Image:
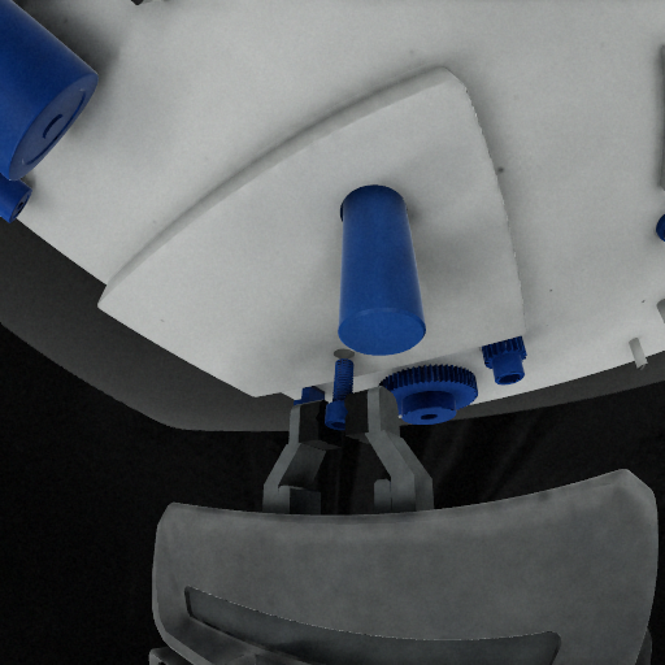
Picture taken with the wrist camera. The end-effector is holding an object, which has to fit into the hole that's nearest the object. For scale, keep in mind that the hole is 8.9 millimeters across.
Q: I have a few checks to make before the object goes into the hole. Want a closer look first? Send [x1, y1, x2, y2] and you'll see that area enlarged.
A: [290, 330, 420, 460]
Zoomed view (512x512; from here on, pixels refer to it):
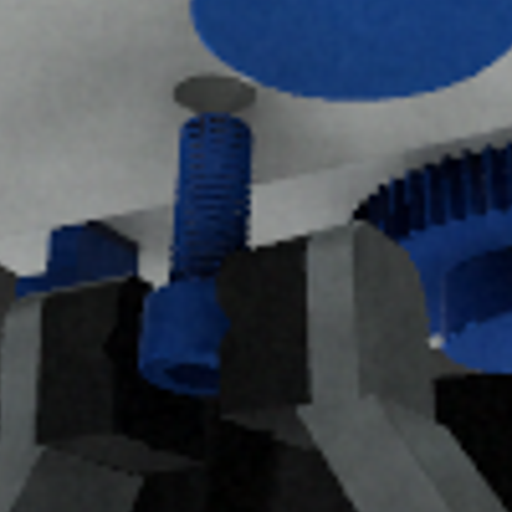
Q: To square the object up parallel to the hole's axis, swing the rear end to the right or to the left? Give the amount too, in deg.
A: 2° right
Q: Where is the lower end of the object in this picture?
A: (217, 131)
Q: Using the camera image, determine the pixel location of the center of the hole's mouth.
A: (214, 96)
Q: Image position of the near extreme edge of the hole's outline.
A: (215, 75)
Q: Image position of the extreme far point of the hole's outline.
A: (214, 115)
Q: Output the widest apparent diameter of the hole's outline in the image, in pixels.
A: 83
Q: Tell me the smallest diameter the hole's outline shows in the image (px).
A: 40
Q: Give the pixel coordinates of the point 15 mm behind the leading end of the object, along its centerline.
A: (209, 256)
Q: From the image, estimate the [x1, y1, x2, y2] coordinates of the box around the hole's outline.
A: [173, 75, 256, 115]
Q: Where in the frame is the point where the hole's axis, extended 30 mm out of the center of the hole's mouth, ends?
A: (206, 363)
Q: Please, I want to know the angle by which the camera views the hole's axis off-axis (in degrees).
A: 61
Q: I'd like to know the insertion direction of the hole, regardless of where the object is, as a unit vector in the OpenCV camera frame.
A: [0.04, -0.84, 0.54]
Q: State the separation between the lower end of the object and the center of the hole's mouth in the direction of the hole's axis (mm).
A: 2.6
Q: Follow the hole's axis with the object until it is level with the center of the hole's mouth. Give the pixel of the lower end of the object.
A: (217, 110)
